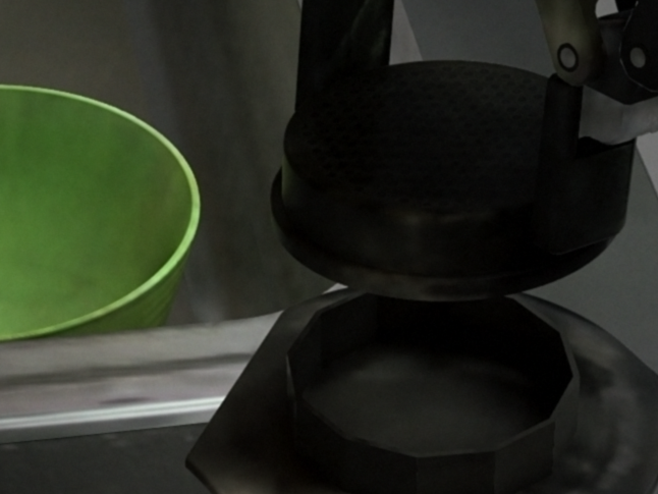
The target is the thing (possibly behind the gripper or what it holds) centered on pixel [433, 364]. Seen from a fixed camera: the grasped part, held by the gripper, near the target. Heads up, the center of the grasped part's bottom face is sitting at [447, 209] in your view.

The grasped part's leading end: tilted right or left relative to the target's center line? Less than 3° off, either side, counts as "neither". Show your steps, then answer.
Leading end at [447, 209]
10 mm back along its center line: [446, 168]
If it were straight, that would be at [448, 170]
The difference has a component of 2.1 px left
At about 4.81 px/mm, that's 2.1 / 4.81 = 0.4 mm
Its upper end leans asin(0.4 / 10) = 2° that way, so its leading end points right
Final answer: neither

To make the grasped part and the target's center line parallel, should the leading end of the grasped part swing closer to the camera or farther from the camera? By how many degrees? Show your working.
Leading end at [447, 209]
10 mm back along its center line: [446, 168]
If it were straight, that would be at [448, 170]
The difference has a component of 1.9 px farther from the camera
At about 2.71 px/mm, that's 1.9 / 2.71 = 0.7 mm
Its upper end leans asin(0.7 / 10) = 4° that way, so its leading end points closer to the camera
Final answer: 4° farther

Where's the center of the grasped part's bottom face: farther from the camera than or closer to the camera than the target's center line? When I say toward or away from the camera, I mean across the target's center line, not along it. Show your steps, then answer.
Leading end at [447, 209], target at [433, 364]
Gap along the axis ≈ 38.7 mm
Pushed straight on, it lands at [443, 356]
Its miss has a component of 9.2 px farther from the camera
Scale that way ≈ 2.83 px/mm
Offset = 9.2 / 2.83 = 3.3 mm
Final answer: farther

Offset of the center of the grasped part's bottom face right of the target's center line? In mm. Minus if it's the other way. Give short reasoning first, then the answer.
Leading end at [447, 209], target at [433, 364]
Gap along the axis ≈ 38.7 mm
Pushed straight on, it lands at [443, 356]
Its miss has a component of 9.5 px right
Scale that way ≈ 4.63 px/mm
Offset = 9.5 / 4.63 = 2.1 mm
Final answer: 2.1
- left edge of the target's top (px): [286, 360]
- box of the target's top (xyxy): [288, 279, 578, 456]
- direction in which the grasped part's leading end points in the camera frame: [0.01, 0.86, 0.52]
